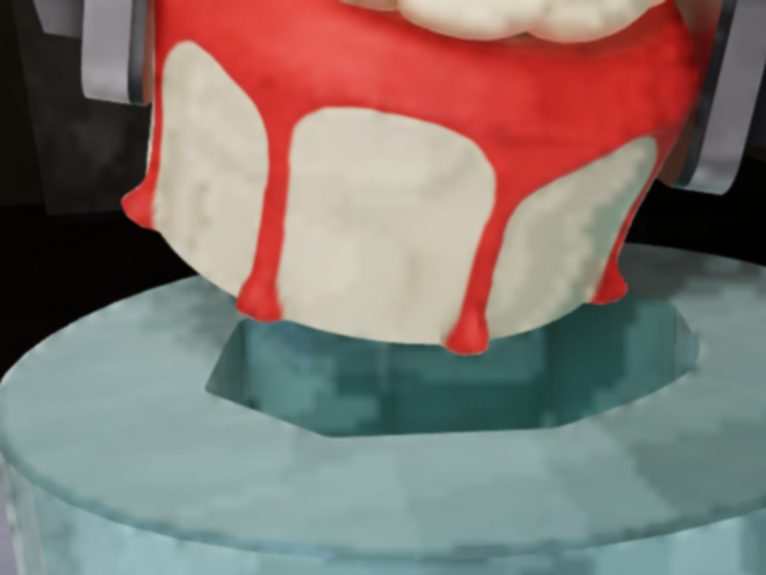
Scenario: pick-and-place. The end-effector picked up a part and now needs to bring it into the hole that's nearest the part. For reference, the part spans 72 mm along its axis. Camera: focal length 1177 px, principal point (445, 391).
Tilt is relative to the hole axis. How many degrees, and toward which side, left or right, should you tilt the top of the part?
13 degrees, left
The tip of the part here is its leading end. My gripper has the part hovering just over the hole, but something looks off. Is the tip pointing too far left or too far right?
Too far left.
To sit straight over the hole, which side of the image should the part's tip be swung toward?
Right
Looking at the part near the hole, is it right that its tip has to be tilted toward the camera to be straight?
Yes
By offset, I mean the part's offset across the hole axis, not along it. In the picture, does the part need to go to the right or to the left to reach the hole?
It needs to go to the right.
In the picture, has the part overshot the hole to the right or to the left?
It has overshot to the left.
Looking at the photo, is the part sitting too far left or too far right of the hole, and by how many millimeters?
Too far left, 7.9 mm
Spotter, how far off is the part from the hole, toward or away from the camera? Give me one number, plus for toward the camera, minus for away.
+1.6 mm
